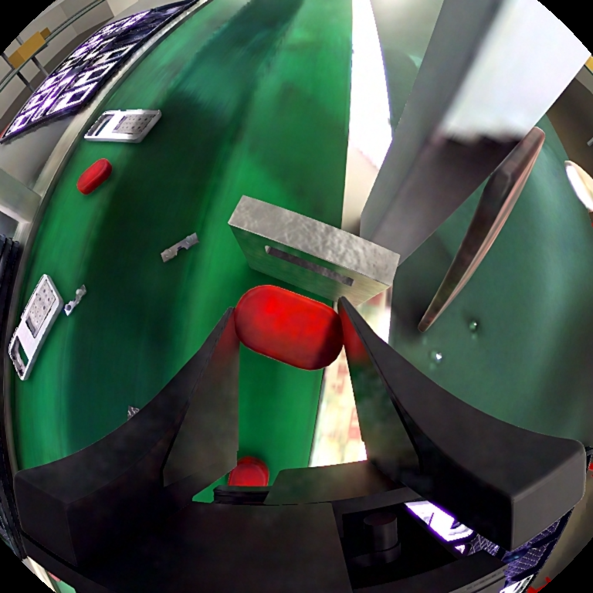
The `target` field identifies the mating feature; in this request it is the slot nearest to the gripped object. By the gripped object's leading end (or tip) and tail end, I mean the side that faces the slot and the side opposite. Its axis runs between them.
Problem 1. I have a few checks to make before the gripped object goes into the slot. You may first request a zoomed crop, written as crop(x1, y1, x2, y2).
crop(180, 130, 450, 400)
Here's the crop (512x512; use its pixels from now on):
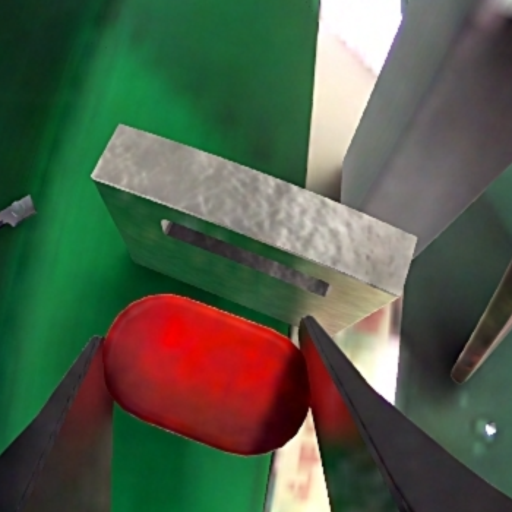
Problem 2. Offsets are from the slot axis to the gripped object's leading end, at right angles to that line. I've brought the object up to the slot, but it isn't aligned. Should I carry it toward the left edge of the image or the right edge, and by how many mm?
The left edge, 1.9 mm
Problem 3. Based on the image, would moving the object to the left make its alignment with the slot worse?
No
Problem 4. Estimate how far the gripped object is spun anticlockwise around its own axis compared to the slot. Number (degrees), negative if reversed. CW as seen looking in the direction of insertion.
0
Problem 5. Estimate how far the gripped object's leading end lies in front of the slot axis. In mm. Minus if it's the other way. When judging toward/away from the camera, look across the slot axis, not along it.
23.6
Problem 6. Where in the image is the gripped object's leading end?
[228, 315]
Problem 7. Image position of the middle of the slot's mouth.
[245, 258]
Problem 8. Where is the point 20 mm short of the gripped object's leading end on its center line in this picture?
[202, 386]
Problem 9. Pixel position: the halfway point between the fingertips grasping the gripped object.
[198, 333]
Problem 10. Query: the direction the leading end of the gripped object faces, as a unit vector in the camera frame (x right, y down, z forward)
[0.35, -0.92, 0.17]
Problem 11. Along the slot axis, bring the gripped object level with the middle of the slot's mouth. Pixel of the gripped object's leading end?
[260, 237]
